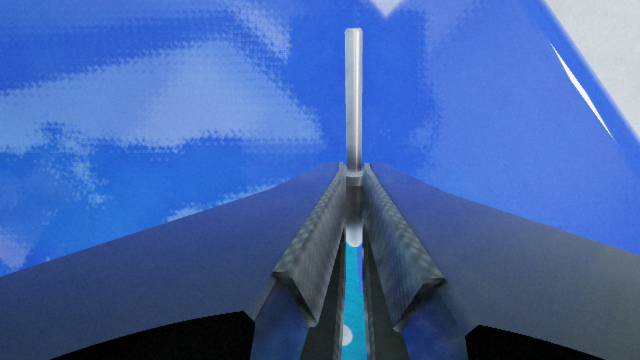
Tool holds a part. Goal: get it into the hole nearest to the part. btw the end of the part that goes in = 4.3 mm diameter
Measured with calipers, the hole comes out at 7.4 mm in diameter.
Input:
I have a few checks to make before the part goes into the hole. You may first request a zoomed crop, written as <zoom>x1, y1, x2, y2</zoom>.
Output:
<zoom>200, 0, 560, 360</zoom>
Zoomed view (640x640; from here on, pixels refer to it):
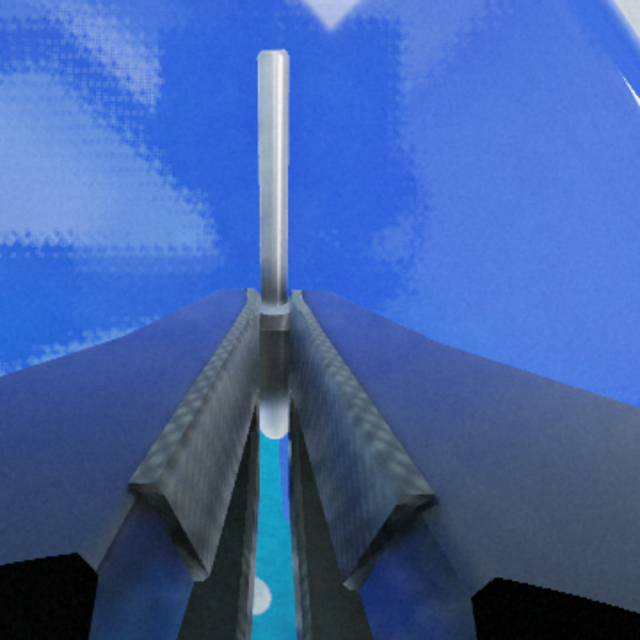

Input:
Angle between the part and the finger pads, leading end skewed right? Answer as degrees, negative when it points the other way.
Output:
1

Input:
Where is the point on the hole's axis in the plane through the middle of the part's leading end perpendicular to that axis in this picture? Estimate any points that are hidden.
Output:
[281, 419]

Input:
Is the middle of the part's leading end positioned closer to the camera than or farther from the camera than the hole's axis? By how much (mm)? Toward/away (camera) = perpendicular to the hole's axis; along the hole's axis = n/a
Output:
3.5 mm closer

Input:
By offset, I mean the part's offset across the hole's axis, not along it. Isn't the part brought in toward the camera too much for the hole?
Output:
Yes

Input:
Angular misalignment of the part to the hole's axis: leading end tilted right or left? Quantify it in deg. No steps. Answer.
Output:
9° right

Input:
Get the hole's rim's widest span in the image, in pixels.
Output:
44

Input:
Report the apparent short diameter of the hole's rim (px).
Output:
36

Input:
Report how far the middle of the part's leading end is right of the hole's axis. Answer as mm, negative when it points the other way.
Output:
-0.5

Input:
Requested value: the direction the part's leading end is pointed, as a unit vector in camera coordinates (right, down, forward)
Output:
[0.05, 0.90, 0.44]

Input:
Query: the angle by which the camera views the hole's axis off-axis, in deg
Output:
39

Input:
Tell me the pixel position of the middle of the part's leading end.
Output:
[274, 434]

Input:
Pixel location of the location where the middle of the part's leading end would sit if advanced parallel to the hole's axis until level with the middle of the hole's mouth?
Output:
[241, 611]

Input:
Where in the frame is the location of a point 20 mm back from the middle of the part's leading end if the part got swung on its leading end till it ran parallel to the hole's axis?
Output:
[299, 302]

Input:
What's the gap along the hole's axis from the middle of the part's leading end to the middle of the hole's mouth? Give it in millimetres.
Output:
36.4 mm

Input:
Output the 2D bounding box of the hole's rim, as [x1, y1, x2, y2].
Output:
[226, 576, 270, 614]

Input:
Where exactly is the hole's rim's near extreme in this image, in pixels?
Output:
[244, 613]

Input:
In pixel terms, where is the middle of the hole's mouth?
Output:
[248, 594]
